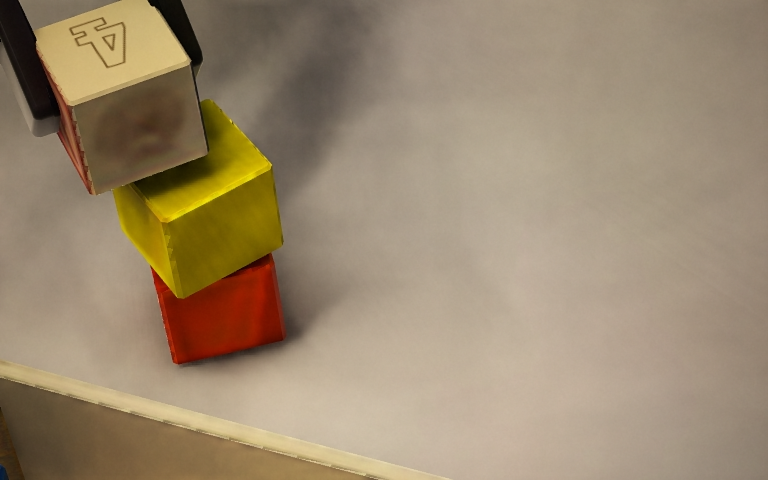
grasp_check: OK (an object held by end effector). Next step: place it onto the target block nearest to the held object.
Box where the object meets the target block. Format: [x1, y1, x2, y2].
[0, 0, 390, 390]
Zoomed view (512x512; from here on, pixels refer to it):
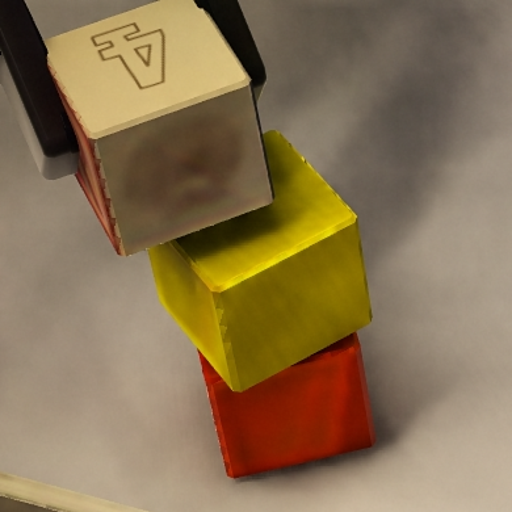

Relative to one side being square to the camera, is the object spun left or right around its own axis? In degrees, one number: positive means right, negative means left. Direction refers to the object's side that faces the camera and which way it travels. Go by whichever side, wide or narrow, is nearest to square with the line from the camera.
11

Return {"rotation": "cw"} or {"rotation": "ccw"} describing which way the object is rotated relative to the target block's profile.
{"rotation": "cw"}

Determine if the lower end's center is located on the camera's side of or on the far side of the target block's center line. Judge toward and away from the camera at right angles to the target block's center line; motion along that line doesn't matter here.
Far side

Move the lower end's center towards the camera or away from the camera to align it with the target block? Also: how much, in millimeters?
Towards, 4 mm

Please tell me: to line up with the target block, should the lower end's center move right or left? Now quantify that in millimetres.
Right, 12 mm

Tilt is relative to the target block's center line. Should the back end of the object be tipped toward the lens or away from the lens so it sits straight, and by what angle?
Toward the lens, 2°

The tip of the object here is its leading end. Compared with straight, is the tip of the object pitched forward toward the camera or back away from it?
The tip is pitched forward toward the camera.
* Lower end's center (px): (171, 183)
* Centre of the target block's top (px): (245, 206)
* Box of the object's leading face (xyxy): [67, 108, 277, 262]
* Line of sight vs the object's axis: 49°
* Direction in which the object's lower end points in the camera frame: [0.09, 0.71, 0.70]
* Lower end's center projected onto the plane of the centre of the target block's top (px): (176, 206)
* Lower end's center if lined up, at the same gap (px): (240, 183)
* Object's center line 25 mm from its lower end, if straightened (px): (147, 79)
